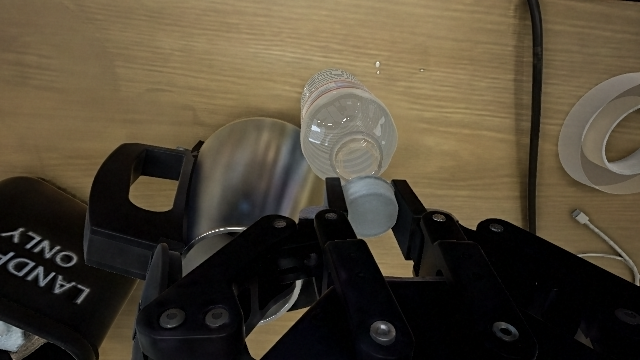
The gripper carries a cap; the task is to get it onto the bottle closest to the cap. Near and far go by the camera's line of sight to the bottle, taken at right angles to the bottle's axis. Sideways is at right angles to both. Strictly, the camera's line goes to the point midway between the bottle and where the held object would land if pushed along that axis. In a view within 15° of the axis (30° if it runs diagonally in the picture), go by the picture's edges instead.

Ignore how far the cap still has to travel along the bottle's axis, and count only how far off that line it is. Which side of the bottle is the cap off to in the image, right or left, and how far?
Left, 3.7 mm

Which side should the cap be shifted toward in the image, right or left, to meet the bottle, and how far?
Right, 3.7 mm

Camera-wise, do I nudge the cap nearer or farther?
nearer

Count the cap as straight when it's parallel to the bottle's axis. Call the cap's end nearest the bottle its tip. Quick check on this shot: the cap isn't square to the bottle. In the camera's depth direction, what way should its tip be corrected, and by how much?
Away from the camera, 8°
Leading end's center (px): (365, 200)
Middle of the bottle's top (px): (359, 164)
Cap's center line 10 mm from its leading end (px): (368, 213)
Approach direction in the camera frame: [-0.05, -0.39, 0.92]
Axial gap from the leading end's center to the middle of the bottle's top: 28.4 mm
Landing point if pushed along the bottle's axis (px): (356, 177)
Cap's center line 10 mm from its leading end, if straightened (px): (368, 210)
